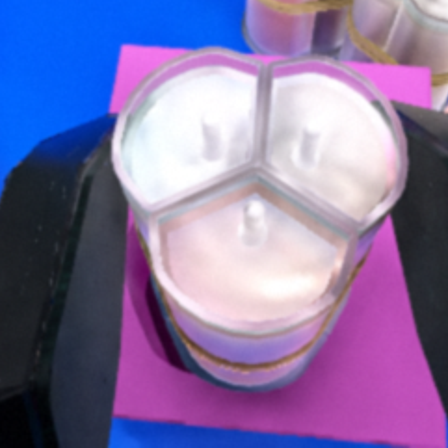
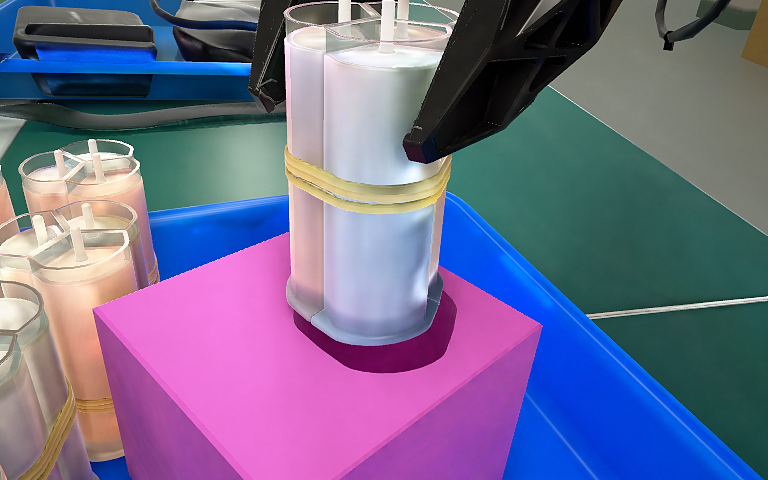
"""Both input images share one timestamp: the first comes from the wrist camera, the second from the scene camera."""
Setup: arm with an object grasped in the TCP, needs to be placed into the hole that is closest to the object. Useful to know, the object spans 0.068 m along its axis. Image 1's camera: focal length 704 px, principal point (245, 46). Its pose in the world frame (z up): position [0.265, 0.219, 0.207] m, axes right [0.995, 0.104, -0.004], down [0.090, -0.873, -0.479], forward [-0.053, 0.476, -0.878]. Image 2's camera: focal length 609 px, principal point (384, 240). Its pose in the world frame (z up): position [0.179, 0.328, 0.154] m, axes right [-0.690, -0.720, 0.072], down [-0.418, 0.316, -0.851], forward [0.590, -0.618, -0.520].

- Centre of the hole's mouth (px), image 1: (218, 267)
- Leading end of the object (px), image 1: (250, 281)
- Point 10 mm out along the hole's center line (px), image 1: (216, 256)
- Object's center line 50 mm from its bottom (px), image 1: (255, 202)
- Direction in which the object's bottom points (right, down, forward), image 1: [-0.01, 0.50, 0.87]
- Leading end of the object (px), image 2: (367, 292)
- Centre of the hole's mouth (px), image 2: (377, 313)
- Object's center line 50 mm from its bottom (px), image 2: (375, 89)
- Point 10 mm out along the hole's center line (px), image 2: (380, 278)
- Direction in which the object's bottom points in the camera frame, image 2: [-0.05, 0.85, 0.53]
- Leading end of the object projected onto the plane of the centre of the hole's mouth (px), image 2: (366, 297)
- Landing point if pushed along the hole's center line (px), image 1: (250, 282)
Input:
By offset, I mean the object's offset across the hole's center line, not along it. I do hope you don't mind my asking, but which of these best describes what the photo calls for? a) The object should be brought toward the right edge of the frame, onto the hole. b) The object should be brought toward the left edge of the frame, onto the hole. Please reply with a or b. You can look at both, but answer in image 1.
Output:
b
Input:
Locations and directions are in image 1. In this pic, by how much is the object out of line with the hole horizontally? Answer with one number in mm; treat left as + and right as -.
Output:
-6.1 mm
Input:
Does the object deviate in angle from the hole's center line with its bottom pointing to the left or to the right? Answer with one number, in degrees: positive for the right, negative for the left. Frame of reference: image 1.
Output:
-1
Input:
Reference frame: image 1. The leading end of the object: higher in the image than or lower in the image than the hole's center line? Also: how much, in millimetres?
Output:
Lower, 3.0 mm
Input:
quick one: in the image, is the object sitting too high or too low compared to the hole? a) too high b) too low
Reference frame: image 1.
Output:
b
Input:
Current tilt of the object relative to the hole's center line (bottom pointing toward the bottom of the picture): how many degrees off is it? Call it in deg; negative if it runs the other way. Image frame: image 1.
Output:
+1
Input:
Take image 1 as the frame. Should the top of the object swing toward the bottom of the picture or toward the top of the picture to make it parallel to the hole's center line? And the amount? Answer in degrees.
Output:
Down, 1°
